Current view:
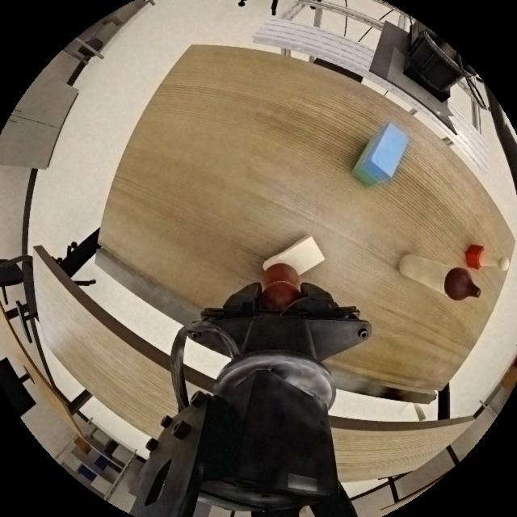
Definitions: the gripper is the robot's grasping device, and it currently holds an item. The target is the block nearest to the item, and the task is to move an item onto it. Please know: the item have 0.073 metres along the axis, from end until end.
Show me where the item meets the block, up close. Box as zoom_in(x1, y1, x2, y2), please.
zoom_in(180, 190, 330, 340)
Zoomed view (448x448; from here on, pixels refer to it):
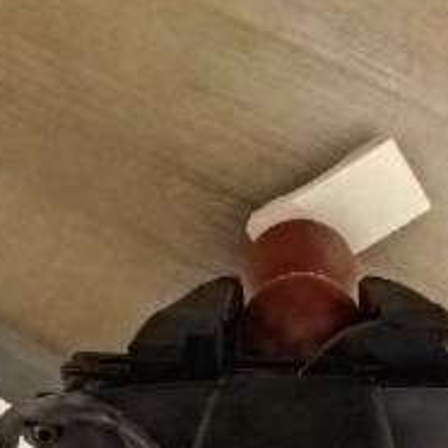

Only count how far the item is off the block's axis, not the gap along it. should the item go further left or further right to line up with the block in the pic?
further right

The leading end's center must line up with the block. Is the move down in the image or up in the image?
up

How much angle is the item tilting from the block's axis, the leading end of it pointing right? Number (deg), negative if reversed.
-0.6

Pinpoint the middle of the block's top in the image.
(339, 218)

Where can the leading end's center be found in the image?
(300, 273)

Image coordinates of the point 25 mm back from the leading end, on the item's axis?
(300, 295)

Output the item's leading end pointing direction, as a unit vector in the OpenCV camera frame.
[0.10, -0.16, 0.98]

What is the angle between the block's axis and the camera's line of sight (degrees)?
11.6

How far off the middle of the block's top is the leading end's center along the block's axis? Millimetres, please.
Hard to tell when looking along the axis: roughly 0 to 21 mm. A look from the side would help.

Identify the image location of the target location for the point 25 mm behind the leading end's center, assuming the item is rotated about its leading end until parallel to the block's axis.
(299, 296)

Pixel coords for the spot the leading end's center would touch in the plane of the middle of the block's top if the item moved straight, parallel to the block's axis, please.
(300, 266)

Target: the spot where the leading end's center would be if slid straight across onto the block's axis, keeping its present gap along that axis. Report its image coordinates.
(340, 223)
